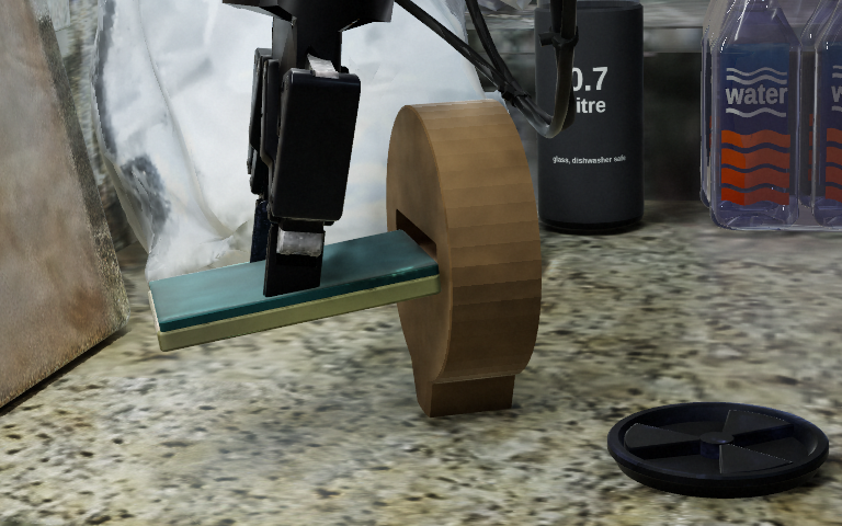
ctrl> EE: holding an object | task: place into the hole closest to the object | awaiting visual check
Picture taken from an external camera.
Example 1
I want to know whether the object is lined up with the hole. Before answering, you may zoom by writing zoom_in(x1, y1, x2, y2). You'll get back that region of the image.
zoom_in(80, 40, 520, 480)
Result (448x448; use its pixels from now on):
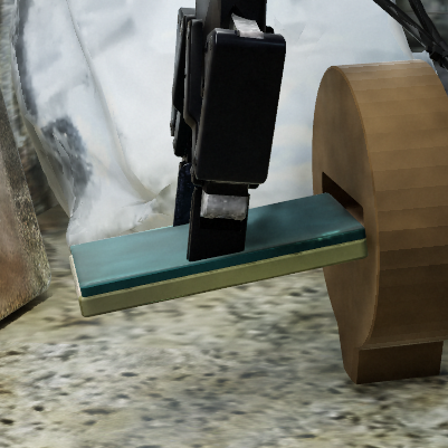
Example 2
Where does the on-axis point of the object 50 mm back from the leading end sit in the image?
[235, 246]
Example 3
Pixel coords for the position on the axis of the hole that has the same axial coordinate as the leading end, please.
[335, 209]
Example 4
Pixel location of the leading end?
[348, 222]
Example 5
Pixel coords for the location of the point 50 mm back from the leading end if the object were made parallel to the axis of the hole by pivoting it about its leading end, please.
[233, 233]
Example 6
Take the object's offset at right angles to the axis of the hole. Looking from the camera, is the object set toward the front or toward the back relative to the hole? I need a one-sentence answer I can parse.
It is set toward the front.
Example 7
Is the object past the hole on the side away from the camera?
No
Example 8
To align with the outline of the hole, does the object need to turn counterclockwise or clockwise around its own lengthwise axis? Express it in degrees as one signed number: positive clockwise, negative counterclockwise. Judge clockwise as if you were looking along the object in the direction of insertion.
0
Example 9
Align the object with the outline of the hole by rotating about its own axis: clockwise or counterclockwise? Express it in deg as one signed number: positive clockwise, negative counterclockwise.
0
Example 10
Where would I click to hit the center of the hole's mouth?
[342, 208]
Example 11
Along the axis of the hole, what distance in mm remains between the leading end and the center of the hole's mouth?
3 mm
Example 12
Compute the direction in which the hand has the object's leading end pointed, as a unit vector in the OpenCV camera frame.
[0.96, -0.20, 0.18]
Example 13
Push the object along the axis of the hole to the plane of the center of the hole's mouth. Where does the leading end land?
[355, 222]
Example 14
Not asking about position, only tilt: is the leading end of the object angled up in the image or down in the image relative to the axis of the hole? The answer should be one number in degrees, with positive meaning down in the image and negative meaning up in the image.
-7
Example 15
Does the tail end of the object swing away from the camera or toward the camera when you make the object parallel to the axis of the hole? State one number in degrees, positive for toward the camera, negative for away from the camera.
2
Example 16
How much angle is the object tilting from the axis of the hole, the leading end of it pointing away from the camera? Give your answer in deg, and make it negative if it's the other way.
-2
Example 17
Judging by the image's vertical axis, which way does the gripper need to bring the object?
Up
